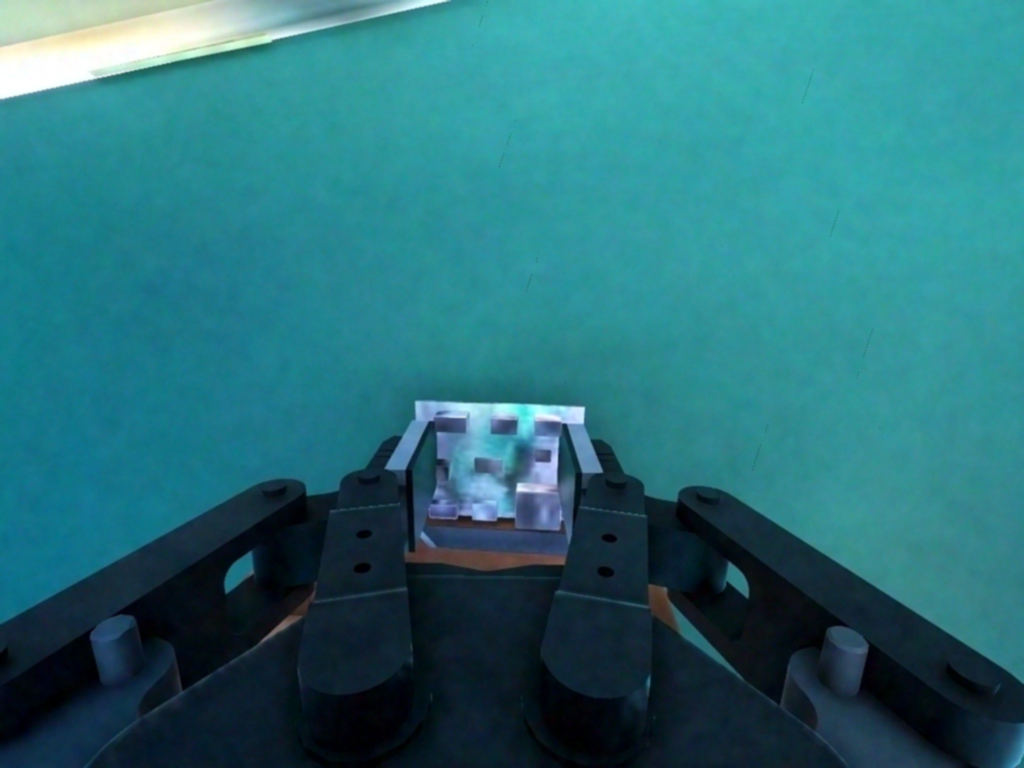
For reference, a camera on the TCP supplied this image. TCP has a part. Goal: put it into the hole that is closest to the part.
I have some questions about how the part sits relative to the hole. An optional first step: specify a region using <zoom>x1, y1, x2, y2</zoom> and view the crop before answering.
<zoom>320, 310, 670, 660</zoom>
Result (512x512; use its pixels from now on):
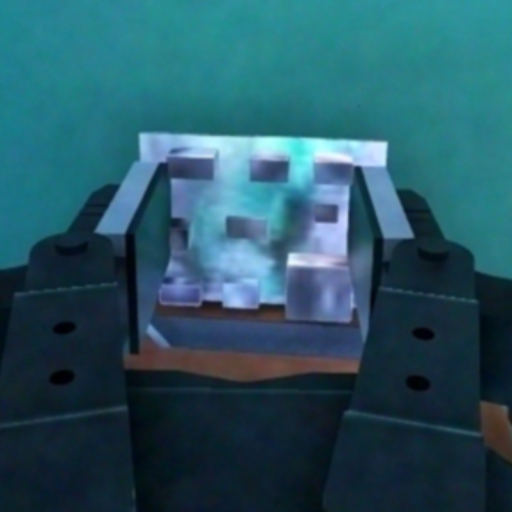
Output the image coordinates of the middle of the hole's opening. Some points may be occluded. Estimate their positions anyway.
[275, 337]
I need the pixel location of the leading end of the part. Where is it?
[258, 310]
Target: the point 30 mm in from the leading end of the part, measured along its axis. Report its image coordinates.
[260, 179]
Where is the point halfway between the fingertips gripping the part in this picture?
[258, 218]
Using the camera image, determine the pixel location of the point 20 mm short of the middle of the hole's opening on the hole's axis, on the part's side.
[278, 248]
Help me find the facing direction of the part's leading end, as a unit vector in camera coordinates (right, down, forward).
[-0.02, 0.97, 0.24]
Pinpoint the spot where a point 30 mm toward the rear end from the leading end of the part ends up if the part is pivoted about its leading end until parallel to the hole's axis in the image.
[262, 179]
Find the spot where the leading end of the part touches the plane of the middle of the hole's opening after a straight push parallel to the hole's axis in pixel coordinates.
[258, 317]
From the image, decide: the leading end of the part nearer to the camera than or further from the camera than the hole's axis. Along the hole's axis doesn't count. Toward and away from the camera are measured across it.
further
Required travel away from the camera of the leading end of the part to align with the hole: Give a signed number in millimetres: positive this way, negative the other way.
-7.8
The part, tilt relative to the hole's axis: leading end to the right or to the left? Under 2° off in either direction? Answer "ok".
ok
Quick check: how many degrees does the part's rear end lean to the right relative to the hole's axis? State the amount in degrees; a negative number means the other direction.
-1
